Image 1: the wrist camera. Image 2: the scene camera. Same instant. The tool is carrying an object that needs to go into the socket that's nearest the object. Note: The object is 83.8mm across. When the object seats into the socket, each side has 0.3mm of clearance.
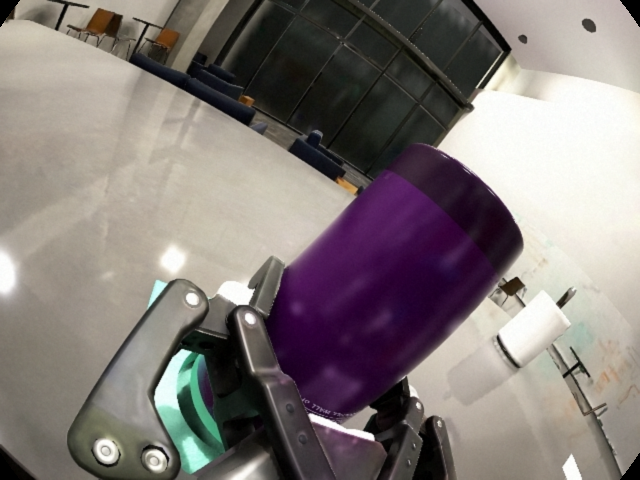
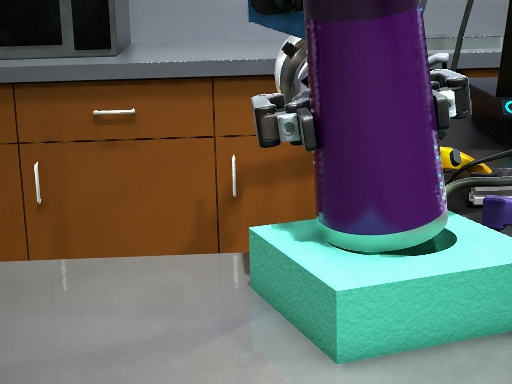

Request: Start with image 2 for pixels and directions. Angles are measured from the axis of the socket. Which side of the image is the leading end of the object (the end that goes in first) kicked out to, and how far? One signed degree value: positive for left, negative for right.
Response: -5°
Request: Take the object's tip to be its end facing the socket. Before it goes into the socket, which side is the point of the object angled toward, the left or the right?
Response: It's angled toward the right.
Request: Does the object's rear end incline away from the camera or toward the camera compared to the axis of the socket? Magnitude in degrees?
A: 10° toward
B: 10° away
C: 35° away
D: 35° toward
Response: A
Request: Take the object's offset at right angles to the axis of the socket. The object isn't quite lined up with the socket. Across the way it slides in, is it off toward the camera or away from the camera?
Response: away
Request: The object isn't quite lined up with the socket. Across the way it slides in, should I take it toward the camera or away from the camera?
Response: toward
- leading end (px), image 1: (253, 397)
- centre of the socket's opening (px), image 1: (241, 395)
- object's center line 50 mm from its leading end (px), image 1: (305, 356)
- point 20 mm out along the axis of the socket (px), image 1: (254, 384)
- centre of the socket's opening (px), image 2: (390, 236)
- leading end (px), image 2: (382, 222)
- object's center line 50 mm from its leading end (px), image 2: (375, 150)
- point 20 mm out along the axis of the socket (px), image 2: (390, 206)
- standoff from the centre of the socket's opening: 9 mm
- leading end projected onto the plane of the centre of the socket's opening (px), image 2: (382, 235)
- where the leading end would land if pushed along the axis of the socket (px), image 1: (247, 401)
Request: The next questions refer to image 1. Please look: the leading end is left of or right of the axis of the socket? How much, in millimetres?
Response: right, 5 mm
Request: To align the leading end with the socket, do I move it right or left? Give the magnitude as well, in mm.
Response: left, 5 mm
